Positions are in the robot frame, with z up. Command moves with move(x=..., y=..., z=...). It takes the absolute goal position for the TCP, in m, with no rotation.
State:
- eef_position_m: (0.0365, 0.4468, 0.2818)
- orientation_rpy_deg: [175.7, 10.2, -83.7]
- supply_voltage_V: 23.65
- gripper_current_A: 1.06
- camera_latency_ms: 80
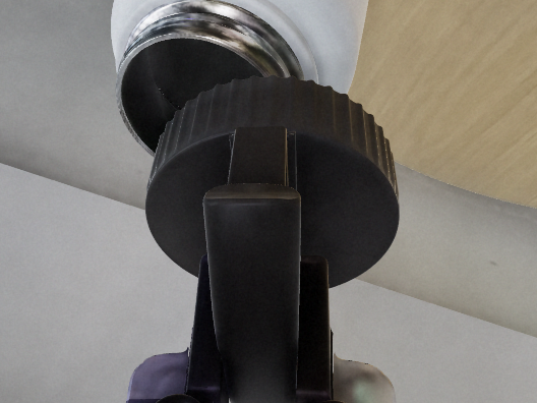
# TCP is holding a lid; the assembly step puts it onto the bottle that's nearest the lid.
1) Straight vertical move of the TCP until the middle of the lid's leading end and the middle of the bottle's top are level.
move(x=0.0365, y=0.4468, z=0.2653)
